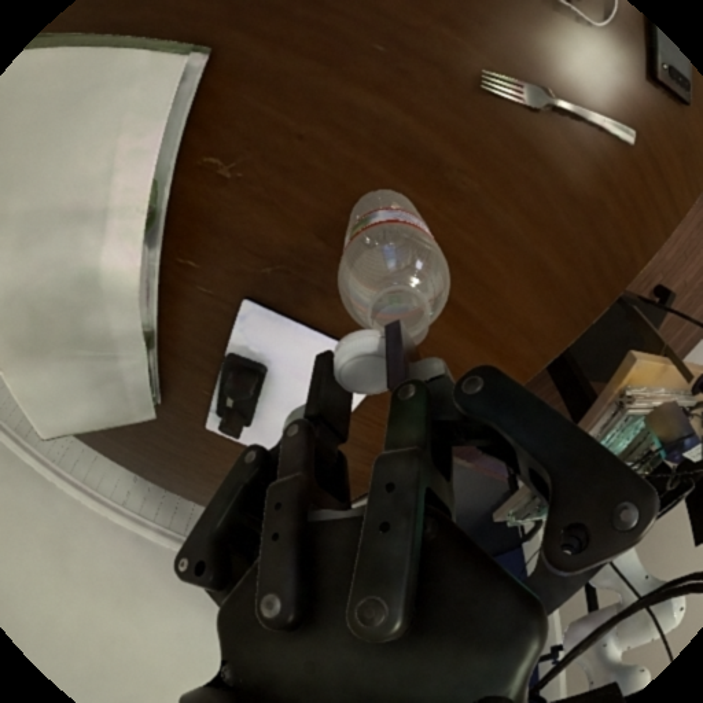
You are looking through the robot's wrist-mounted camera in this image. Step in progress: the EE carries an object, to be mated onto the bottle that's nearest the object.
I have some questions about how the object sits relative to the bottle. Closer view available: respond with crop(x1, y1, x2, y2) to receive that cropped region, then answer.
crop(250, 230, 440, 420)
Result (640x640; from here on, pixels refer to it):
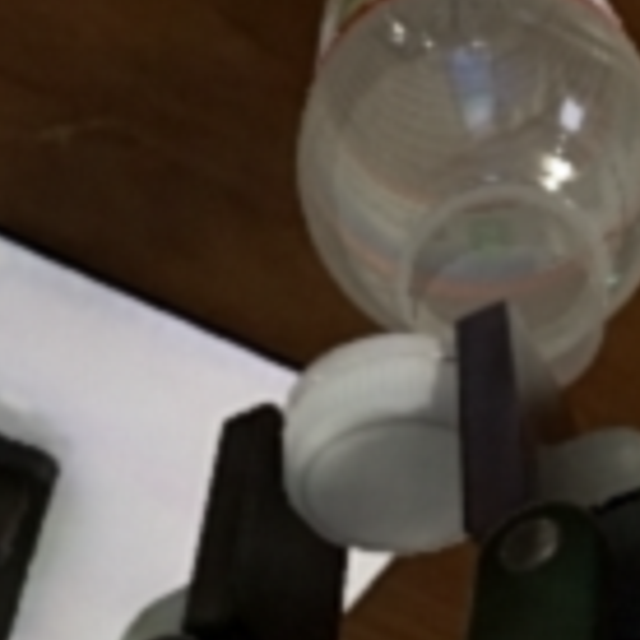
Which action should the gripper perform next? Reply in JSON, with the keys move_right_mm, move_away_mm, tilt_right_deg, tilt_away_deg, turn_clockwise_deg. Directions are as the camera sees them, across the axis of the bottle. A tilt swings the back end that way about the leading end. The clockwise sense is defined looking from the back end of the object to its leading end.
{"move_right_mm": 15.0, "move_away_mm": -7.5, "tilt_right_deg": -3, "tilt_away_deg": -7, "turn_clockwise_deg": 0}
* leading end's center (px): (397, 418)
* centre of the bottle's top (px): (510, 327)
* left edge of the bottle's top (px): (413, 332)
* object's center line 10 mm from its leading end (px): (401, 478)
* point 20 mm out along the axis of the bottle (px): (523, 426)
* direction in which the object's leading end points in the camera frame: [-0.01, -0.71, 0.71]
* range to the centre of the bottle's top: 13.3 cm
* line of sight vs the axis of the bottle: 34 degrees
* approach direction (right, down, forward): [0.05, -0.62, 0.78]
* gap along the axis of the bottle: 8 mm
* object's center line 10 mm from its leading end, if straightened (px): (396, 471)
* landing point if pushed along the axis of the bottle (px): (397, 380)
